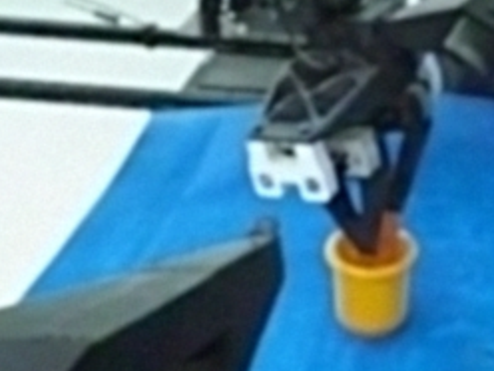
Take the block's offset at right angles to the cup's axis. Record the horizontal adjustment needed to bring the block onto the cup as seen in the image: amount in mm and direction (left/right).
2.9 mm left
